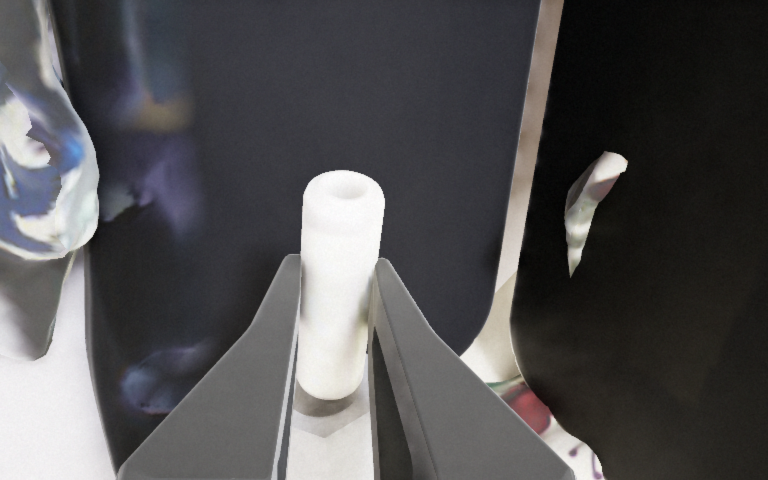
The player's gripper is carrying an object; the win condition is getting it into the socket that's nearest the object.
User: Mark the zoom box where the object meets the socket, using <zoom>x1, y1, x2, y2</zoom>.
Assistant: <zoom>190, 180, 480, 470</zoom>
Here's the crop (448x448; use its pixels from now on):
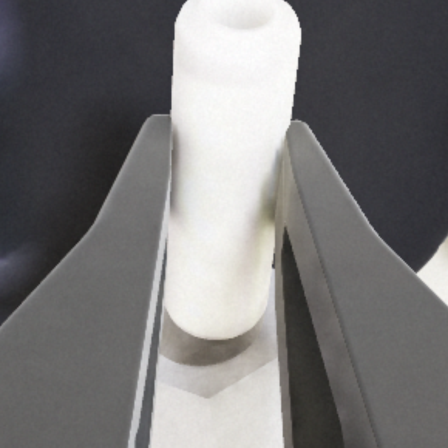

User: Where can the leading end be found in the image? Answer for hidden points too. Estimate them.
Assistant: (214, 307)

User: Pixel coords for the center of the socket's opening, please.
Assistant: (205, 318)

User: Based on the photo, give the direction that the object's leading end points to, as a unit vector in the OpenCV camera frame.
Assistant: [-0.10, 0.76, 0.64]

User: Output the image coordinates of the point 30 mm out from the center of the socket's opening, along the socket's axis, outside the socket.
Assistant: (179, 181)

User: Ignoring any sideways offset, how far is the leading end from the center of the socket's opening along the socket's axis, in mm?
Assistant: 3 mm

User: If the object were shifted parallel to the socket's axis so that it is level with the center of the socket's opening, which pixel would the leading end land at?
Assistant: (216, 318)

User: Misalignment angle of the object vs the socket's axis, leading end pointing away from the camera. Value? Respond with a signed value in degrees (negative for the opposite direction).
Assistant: 2

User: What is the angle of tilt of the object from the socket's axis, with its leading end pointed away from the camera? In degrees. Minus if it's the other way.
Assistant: 2

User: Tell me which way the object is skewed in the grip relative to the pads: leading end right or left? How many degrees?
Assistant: 0°

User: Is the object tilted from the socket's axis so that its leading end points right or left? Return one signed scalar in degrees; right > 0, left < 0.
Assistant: -10
